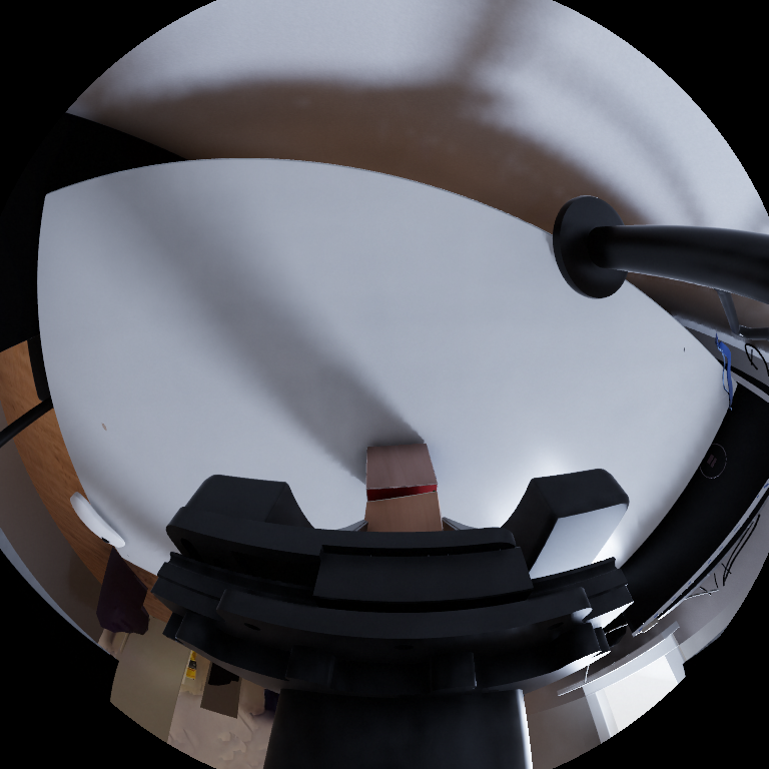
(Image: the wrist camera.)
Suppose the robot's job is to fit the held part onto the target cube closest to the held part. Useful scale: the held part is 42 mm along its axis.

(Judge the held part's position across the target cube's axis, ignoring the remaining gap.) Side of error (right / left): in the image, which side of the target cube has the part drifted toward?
Right

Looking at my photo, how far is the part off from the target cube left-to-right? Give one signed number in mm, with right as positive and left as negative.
+2.7 mm

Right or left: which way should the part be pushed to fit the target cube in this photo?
It should be pushed to the left.

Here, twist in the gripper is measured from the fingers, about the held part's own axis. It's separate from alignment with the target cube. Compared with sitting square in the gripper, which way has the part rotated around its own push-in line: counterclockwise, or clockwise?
It has rotated counterclockwise, by 12 degrees.

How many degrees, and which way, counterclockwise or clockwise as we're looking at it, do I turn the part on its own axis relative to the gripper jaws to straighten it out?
12 degrees clockwise

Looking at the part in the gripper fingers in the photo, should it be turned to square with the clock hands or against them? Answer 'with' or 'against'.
with

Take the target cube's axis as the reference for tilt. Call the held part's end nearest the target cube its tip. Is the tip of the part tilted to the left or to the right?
The tip is tilted to the right.

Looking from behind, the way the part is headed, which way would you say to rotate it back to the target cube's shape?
Clockwise.

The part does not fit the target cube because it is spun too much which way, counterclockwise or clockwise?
counterclockwise

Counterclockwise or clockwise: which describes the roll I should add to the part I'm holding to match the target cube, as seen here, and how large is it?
Clockwise, 12°.
